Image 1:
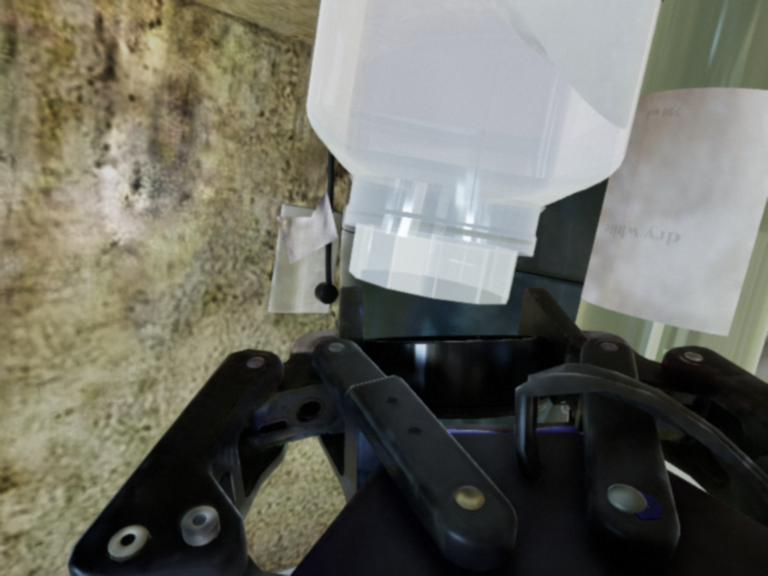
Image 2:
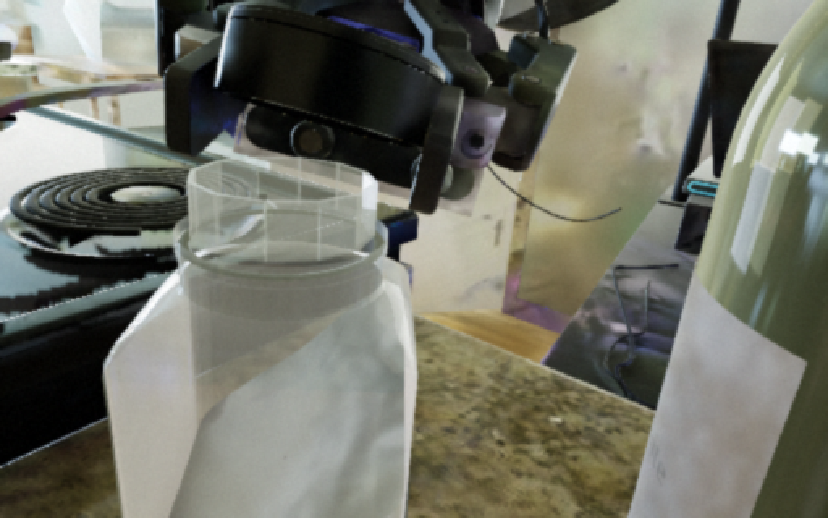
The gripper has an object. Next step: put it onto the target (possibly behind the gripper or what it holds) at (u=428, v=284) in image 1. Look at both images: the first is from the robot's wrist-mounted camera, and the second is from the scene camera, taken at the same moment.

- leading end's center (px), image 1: [451, 337]
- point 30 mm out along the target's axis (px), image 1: [411, 378]
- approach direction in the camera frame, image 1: [0.17, -0.97, -0.15]
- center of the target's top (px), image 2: [284, 176]
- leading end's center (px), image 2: [323, 121]
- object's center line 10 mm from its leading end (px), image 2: [332, 83]
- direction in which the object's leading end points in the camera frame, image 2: [-0.26, 0.96, 0.14]
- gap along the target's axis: 14.7 mm
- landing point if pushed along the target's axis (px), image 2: [321, 177]
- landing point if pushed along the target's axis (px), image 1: [460, 291]
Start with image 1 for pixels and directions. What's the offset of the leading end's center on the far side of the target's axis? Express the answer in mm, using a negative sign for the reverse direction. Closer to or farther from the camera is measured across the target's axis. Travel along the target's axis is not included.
-0.4
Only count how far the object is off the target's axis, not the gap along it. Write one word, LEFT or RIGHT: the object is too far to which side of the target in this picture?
RIGHT
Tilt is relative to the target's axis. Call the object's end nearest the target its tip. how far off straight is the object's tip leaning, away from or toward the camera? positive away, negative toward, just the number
+11°
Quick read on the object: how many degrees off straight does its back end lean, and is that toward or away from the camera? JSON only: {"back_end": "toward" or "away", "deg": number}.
{"back_end": "toward", "deg": 11}
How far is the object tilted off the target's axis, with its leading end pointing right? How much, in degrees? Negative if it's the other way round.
-12
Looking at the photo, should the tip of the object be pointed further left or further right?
It should be pointed further right.
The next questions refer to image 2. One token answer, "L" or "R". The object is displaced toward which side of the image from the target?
R
